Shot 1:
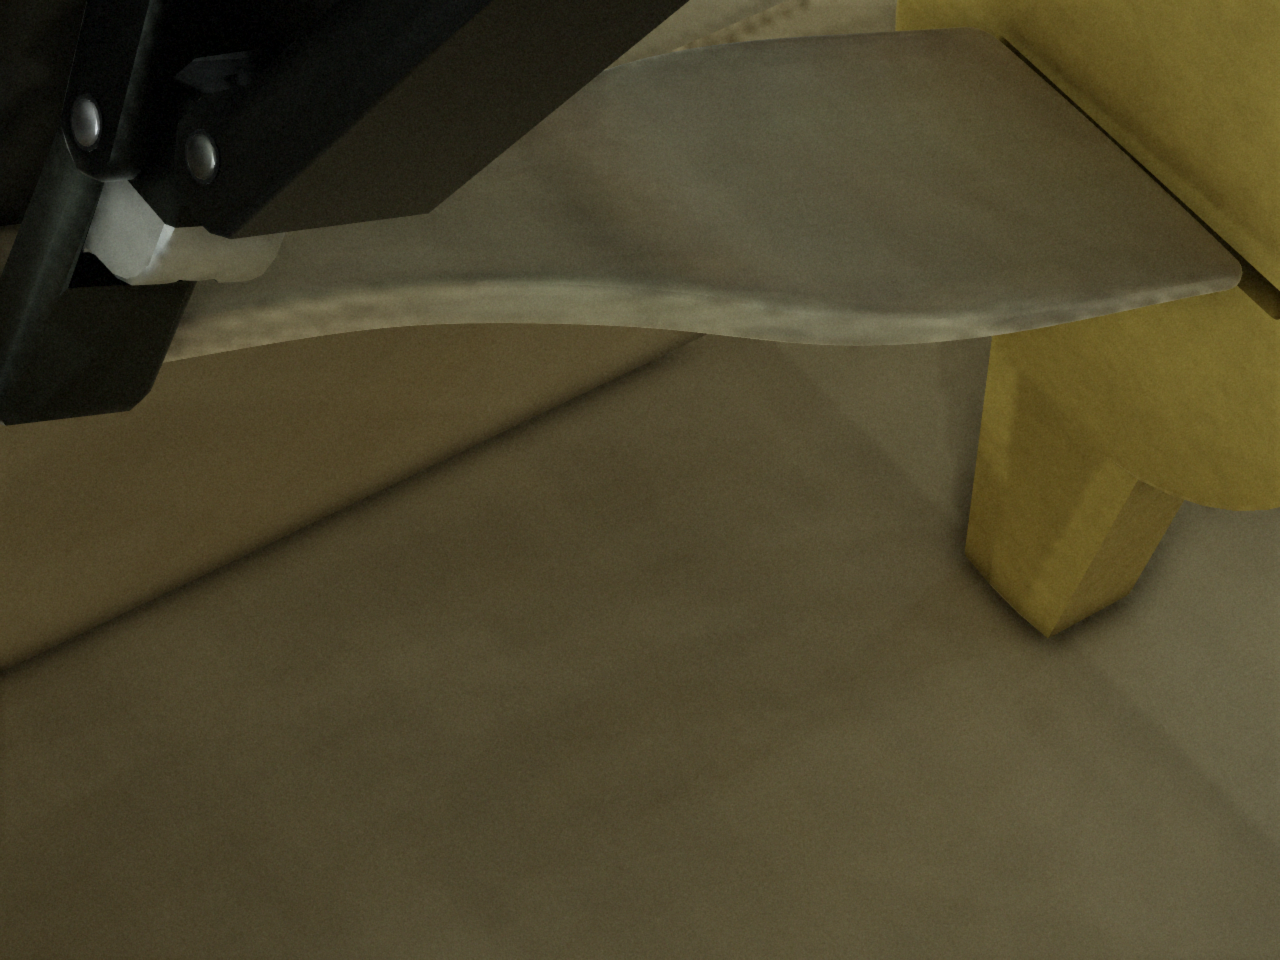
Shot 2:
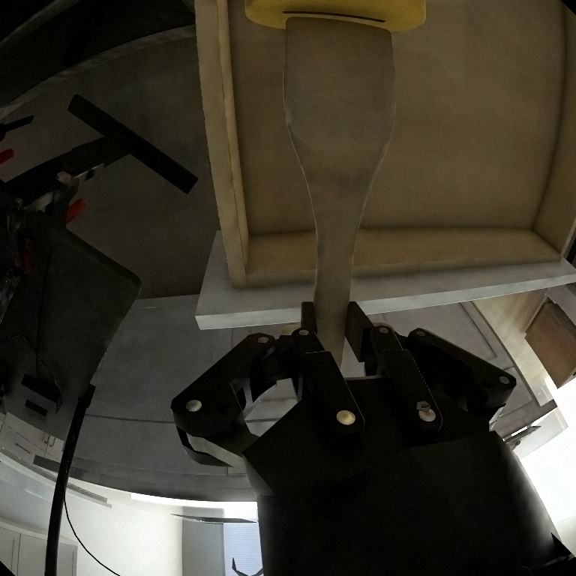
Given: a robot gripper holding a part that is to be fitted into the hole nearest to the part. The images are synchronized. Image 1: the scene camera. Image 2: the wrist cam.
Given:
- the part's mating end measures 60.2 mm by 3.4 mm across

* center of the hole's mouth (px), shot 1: [1134, 174]
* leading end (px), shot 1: [1115, 151]
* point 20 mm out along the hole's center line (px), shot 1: [1029, 224]
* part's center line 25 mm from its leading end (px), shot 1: [987, 169]
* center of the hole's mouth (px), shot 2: [335, 14]
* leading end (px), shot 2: [340, 20]
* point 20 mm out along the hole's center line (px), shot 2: [336, 43]
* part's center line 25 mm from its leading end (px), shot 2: [341, 55]
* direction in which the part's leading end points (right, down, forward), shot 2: [0.01, -0.92, -0.40]
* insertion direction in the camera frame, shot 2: [-0.03, -0.77, -0.63]
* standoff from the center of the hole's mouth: 6.3 mm
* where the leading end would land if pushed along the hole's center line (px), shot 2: [339, 11]
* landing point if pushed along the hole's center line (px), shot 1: [1148, 136]
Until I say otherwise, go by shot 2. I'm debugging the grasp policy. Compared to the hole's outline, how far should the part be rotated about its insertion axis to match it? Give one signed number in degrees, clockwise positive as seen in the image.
3°
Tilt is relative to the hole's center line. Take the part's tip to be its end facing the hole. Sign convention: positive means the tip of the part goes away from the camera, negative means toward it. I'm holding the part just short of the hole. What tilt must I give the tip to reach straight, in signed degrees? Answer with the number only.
-16
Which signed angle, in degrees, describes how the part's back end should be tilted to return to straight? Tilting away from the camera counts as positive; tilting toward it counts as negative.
+16°
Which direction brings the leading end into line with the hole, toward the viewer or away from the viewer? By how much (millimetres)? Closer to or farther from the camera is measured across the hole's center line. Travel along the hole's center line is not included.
7.3 mm away
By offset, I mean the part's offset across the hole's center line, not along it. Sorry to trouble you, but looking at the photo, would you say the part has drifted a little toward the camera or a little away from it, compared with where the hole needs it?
toward
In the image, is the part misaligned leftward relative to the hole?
No
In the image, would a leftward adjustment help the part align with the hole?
Yes
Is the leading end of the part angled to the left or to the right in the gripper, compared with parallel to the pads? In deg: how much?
0°
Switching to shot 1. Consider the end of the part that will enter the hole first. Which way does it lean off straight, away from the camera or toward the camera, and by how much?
Away from the camera, 11°
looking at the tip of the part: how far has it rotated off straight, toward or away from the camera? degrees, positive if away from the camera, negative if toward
+11°
